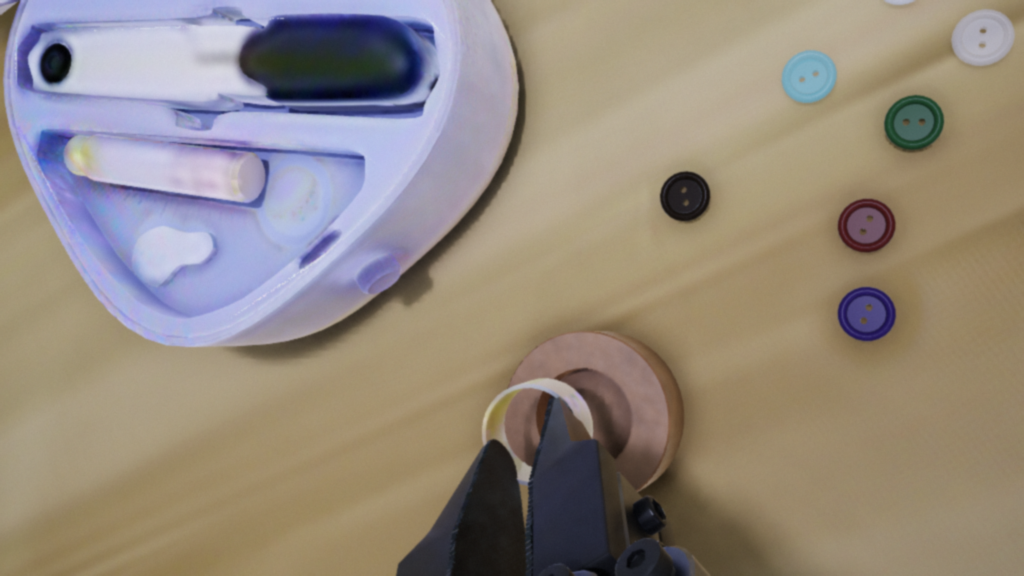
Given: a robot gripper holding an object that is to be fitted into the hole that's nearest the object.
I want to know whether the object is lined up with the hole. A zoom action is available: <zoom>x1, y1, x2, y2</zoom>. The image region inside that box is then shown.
<zoom>470, 320, 690, 540</zoom>
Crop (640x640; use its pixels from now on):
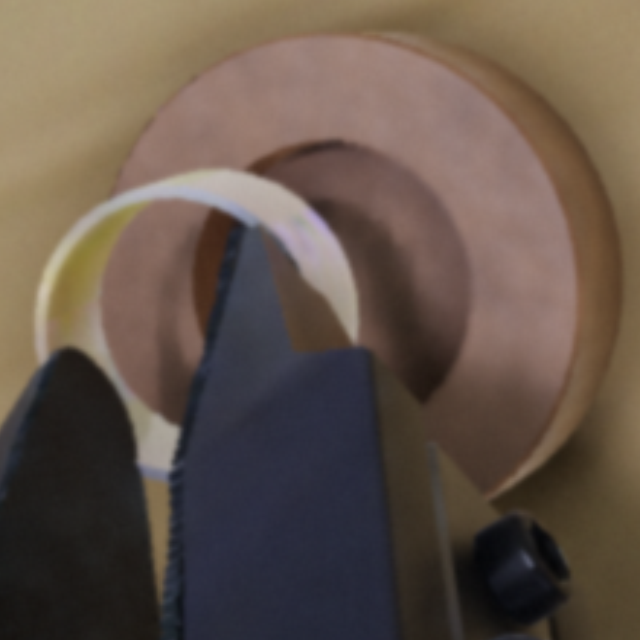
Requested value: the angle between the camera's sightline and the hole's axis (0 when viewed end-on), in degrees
19
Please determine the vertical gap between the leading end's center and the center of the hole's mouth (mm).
18.8
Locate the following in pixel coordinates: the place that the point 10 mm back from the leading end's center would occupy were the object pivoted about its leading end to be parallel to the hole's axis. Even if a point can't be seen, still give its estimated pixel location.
(168, 323)
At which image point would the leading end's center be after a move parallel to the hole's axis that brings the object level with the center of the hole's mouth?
(307, 287)
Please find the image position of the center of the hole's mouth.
(329, 287)
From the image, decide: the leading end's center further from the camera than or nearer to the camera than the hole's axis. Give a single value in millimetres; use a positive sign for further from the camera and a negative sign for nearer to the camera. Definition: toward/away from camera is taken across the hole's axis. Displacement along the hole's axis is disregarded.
1.7
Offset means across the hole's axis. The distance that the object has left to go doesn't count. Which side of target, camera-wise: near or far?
Far.
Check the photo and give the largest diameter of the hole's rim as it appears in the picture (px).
297
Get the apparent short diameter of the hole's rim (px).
276
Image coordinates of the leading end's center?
(221, 309)
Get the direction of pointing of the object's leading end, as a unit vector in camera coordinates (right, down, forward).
[0.32, 0.00, 0.95]
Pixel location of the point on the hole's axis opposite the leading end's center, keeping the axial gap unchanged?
(244, 309)
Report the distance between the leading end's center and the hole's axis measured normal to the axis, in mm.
1.7
